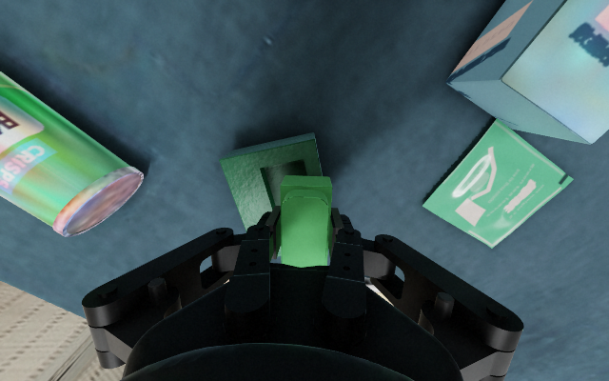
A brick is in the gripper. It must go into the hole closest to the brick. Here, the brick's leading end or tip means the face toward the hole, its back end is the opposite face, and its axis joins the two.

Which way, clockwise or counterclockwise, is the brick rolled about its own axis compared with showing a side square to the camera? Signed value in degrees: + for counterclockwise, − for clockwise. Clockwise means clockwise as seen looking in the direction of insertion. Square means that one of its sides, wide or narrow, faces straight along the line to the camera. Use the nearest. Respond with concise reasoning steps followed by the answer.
Across its leading end, its midline runs from (284, 216) to (327, 217)
Square to the camera, that would run from (284, 215) to (327, 218)
So it's rolled about 2° counterclockwise
Answer: 2
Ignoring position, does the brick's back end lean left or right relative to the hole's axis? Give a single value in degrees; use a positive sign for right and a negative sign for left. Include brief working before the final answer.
Leading end at (306, 216)
30 mm back along its center line: (304, 238)
If it were straight, that would be at (305, 241)
The difference has a component of 1.1 px left
At about 1.6 px/mm, that's 1.1 / 1.6 = 0.7 mm
Its back end leans asin(0.7 / 30) = 1° that way, so its leading end points right
Answer: -1
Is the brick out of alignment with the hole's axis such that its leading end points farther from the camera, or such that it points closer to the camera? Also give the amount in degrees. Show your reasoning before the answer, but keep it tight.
If it were straight, the brick would be seen about 30° from end-on
It's seen about 26° from end-on
Its back end leans 30 - 26 = 4° closer to the camera, so its leading end points farther from the camera
Answer: farther, 4°
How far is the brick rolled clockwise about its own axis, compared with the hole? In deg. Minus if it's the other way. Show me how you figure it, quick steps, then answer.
Across its leading end, its midline runs from (284, 216) to (327, 217)
Matched to the hole, that would run from (285, 220) to (327, 213)
So it's rolled about 14° clockwise
Answer: 14
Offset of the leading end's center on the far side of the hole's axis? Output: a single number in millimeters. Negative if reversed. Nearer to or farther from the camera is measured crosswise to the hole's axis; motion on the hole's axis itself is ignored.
1.7
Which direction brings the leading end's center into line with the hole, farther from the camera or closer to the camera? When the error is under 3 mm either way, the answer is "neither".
neither
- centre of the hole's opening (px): (291, 201)
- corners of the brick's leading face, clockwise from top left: (284, 175), (330, 176), (325, 253), (285, 251)
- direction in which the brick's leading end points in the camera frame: [0.04, -0.33, 0.94]
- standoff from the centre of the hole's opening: 18.9 mm
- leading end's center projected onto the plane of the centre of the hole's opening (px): (306, 205)
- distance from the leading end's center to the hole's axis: 12.7 mm
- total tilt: 4°
